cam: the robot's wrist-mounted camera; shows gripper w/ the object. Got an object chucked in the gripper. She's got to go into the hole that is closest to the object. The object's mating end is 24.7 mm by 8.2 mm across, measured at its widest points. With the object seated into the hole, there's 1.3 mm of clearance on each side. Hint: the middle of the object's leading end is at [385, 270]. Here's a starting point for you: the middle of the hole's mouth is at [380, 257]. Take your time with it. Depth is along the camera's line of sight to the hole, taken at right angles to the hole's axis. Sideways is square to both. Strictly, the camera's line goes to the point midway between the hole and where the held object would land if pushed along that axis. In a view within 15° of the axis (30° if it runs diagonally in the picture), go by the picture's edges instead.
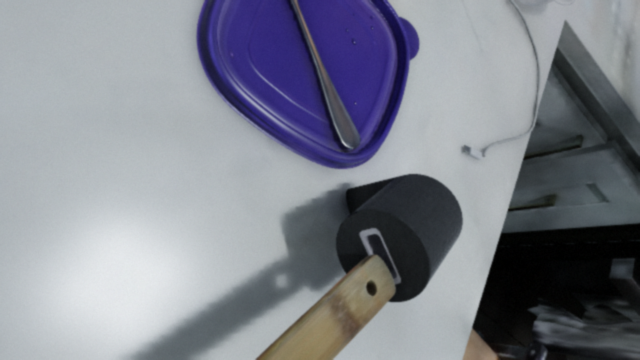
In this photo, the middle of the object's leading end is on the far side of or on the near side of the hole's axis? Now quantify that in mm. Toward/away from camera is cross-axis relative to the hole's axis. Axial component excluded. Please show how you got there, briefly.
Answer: Leading end at [385, 270], hole at [380, 257]
Gap along the axis ≈ 0.6 mm
Pushed straight in, it lands at [385, 269]
Its miss has a component of 5.8 px to the far side
Scale that way ≈ 1.41 px/mm
Offset = 5.8 / 1.41 = 4.1 mm
Answer: Far side, 4.1 mm
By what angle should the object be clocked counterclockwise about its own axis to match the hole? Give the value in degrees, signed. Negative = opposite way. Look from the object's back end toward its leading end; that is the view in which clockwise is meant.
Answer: -5
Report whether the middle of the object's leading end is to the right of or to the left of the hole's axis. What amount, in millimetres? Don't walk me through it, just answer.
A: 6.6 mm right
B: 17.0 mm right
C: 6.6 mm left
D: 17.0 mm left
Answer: A
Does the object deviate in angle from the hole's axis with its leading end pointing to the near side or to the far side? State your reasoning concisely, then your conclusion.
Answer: If it were straight, the object would be seen about 40° from end-on
It's seen about 46° from end-on
Its back end leans 46 - 40 = 6° to the far side, so its leading end points to the near side
Answer: Near side
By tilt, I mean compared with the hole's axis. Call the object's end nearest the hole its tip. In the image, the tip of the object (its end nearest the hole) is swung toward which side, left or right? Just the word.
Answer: right
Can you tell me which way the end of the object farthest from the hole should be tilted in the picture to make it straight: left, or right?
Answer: Right
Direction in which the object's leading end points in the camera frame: [0.62, -0.35, 0.70]
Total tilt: 7 degrees
